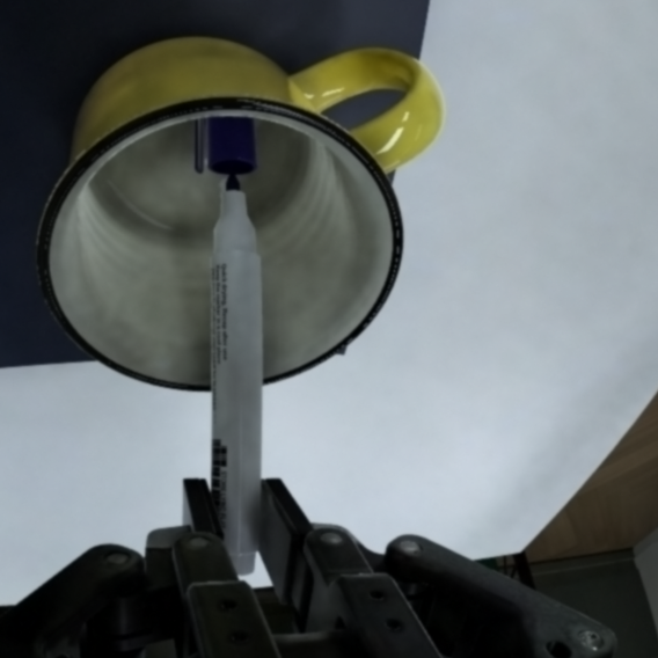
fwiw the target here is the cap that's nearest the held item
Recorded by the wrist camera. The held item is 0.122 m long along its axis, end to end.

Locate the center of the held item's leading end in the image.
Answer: (232, 173)
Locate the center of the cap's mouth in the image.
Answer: (232, 167)
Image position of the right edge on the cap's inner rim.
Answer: (253, 167)
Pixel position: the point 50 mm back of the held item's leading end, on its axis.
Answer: (236, 327)
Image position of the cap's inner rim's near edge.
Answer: (232, 159)
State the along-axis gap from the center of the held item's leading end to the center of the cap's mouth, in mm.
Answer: 3.0 mm
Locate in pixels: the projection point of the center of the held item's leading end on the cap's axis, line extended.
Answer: (232, 176)
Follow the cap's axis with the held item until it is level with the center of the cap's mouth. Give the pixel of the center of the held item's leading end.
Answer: (231, 165)
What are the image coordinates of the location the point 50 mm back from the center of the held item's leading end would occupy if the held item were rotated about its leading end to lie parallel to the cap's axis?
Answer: (234, 329)
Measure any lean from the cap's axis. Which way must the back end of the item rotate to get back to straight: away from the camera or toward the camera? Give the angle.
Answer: Away from the camera, 5.1°
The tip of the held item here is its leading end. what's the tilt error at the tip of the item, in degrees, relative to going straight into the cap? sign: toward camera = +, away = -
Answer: -5.1°
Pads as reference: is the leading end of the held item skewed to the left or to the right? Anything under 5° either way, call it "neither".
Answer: neither
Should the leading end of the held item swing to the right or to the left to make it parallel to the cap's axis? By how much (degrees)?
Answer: Right, 0.6°
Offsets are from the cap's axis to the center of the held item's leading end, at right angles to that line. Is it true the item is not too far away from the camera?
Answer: Yes
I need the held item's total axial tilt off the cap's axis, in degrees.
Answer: 5.1°
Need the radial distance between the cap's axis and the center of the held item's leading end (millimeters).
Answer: 1.9 mm
